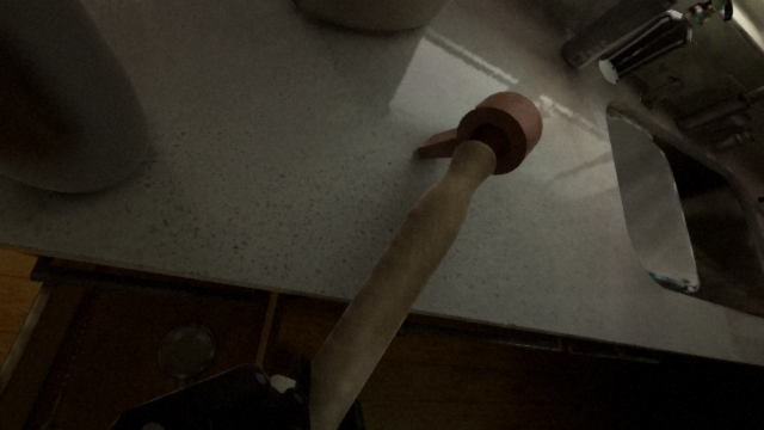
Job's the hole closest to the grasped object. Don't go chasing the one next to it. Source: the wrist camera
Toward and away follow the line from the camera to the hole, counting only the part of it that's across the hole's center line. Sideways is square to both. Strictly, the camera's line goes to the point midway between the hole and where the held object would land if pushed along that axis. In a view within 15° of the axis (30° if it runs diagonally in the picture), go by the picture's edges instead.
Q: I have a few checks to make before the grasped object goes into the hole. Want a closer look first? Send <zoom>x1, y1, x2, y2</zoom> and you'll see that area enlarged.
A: <zoom>340, 70, 560, 290</zoom>
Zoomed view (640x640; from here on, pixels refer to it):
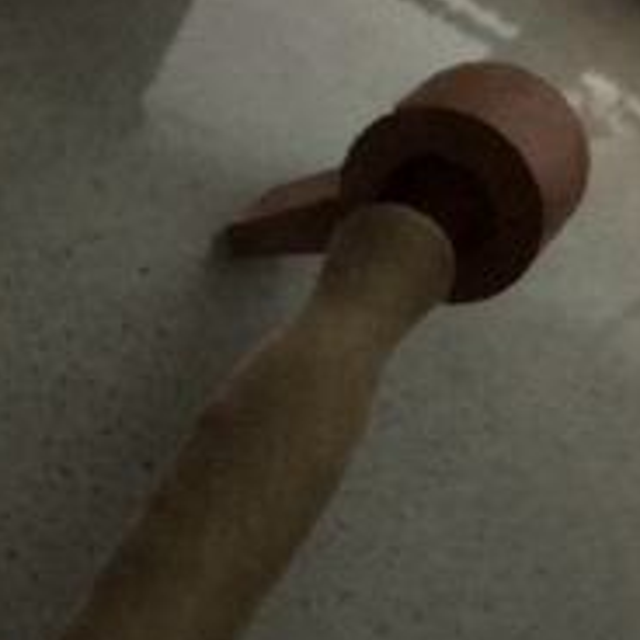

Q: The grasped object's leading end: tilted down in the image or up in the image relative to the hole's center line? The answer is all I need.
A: up

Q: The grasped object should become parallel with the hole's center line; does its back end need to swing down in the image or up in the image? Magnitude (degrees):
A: 9 degrees up

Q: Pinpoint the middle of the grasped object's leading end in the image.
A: [397, 251]

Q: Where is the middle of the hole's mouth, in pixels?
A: [432, 212]

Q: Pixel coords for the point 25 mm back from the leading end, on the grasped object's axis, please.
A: [364, 302]

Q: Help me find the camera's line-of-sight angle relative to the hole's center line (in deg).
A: 36

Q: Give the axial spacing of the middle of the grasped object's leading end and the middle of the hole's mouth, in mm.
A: 27.6

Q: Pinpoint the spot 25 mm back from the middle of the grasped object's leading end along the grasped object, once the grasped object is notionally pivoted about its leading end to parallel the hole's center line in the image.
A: [355, 292]

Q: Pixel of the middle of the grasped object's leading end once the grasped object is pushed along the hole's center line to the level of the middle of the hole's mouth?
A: [439, 210]
